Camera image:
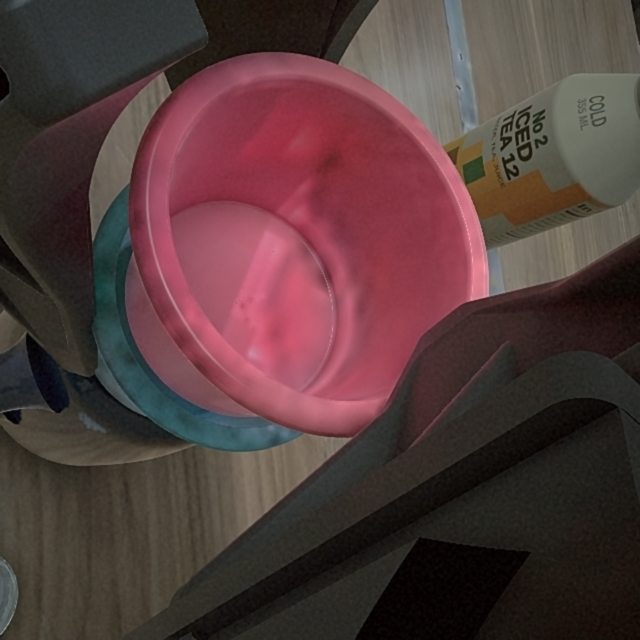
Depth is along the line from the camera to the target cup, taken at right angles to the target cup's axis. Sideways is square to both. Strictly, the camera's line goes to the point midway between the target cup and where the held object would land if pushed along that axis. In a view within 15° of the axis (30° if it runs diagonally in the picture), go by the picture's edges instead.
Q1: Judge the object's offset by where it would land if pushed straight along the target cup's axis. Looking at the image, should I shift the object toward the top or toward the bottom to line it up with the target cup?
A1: Shift it toward the top of the image.

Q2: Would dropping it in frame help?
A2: No

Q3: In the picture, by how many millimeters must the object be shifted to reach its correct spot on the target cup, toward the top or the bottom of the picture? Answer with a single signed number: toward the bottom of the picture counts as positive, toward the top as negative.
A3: -1.2 mm

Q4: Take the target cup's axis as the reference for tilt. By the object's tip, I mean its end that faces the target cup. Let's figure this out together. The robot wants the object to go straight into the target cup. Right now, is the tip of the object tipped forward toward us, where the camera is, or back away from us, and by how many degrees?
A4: Back away from us, 2 degrees.

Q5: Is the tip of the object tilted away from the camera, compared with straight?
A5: Yes

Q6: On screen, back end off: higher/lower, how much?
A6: Higher, 6°

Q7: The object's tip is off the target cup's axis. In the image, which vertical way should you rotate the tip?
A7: Up

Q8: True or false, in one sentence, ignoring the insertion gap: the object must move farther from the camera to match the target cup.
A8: True, it must move farther from the camera.

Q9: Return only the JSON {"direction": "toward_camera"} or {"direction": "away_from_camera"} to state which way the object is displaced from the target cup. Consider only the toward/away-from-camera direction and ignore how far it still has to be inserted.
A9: {"direction": "toward_camera"}

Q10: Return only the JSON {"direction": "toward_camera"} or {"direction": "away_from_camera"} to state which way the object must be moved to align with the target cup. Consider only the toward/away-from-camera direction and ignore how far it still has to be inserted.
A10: {"direction": "away_from_camera"}
